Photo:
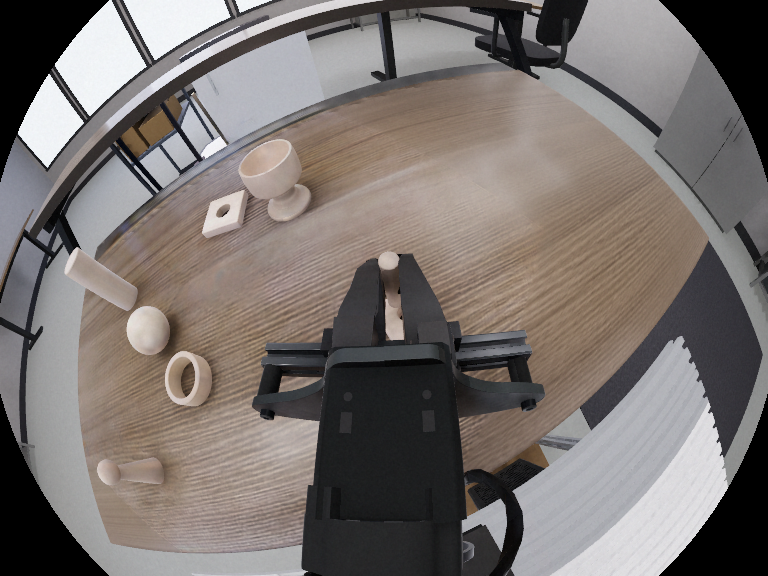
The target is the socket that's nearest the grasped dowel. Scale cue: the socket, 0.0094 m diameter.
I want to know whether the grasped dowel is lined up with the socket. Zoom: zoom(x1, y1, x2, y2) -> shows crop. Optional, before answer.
zoom(350, 260, 450, 360)
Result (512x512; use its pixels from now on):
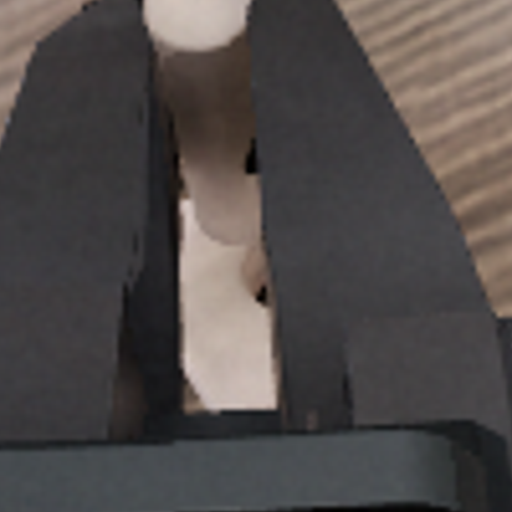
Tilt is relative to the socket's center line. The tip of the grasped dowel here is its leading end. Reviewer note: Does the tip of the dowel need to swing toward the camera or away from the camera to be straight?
The tip needs to swing 2° toward the camera.
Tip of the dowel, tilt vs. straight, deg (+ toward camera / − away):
-2°
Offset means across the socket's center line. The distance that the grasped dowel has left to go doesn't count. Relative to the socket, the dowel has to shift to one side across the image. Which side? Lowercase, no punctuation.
right
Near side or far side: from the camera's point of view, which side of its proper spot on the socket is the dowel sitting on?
Far side
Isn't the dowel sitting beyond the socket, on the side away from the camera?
Yes
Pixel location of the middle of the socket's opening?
[286, 269]
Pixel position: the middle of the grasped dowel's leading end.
[233, 209]
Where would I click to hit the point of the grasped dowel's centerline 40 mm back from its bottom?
[203, 48]
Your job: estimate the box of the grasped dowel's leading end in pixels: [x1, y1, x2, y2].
[194, 172, 273, 246]
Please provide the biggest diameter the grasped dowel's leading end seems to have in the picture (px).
79 px
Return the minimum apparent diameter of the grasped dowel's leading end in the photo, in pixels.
74 px
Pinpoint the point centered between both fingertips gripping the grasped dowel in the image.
[211, 87]
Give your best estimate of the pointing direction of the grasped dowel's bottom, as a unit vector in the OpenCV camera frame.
[0.10, 0.39, 0.92]
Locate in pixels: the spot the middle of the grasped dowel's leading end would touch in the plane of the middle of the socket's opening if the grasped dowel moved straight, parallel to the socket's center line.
[236, 221]
